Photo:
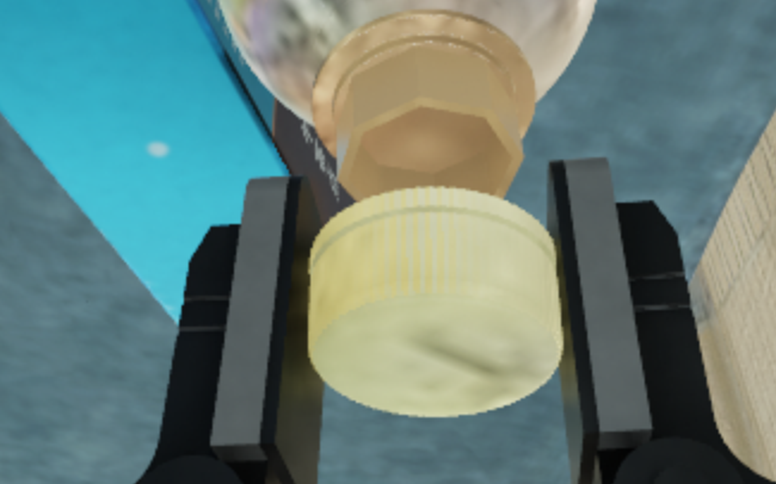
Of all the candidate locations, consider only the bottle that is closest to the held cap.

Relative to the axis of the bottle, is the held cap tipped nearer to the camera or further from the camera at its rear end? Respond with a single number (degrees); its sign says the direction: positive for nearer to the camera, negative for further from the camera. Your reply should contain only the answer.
-4
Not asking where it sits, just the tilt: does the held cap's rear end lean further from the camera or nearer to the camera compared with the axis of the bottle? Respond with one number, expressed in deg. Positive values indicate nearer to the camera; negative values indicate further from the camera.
-4
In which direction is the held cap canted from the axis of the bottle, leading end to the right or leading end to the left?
right
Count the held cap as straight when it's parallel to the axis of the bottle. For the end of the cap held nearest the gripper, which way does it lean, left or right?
left
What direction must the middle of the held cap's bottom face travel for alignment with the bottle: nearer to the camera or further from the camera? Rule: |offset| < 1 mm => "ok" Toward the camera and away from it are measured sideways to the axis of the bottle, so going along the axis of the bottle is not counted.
ok
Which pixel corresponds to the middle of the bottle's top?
(430, 168)
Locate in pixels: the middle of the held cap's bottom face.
(433, 264)
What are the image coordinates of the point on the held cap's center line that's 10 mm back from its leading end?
(433, 333)
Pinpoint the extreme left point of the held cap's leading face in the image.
(311, 268)
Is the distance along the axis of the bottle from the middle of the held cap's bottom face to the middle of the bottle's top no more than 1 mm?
no
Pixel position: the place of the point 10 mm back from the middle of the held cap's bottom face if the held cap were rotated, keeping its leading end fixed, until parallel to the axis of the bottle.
(438, 329)
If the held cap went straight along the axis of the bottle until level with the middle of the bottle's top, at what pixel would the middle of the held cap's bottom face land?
(425, 171)
